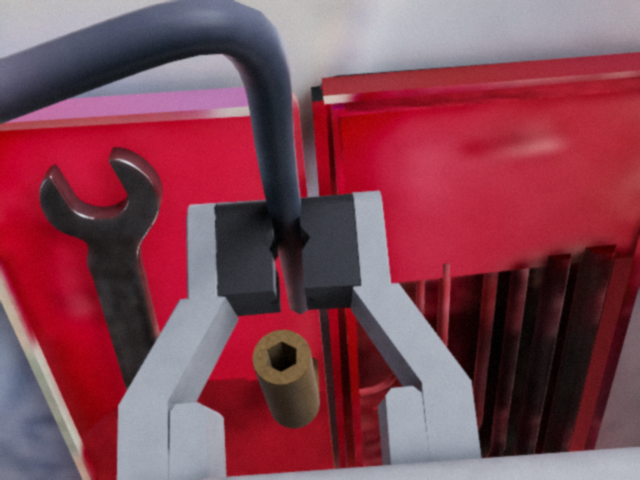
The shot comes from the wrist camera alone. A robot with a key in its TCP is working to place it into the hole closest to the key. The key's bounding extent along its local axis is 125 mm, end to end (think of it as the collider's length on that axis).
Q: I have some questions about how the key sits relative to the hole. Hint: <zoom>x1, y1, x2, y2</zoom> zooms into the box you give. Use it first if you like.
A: <zoom>180, 210, 380, 410</zoom>
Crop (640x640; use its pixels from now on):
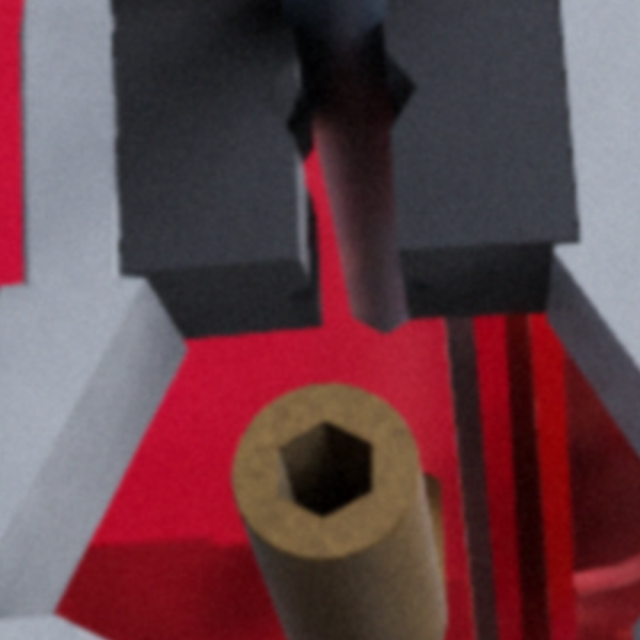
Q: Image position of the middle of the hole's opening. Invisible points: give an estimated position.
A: (324, 468)
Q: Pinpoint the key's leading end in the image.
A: (384, 297)
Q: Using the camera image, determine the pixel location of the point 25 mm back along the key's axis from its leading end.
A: (369, 208)
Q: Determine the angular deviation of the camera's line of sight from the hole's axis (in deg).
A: 22.3
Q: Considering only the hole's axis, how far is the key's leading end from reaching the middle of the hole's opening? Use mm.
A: 30.8 mm
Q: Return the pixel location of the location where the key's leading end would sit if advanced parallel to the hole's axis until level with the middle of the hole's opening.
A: (411, 443)
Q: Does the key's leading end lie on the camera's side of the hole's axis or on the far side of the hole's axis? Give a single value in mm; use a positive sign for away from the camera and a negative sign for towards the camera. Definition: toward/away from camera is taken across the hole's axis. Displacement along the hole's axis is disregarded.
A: 0.5
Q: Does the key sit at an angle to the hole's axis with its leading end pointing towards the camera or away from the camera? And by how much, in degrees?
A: 11.3° away
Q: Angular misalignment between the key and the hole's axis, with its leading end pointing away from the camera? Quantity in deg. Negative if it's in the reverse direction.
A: 11.3
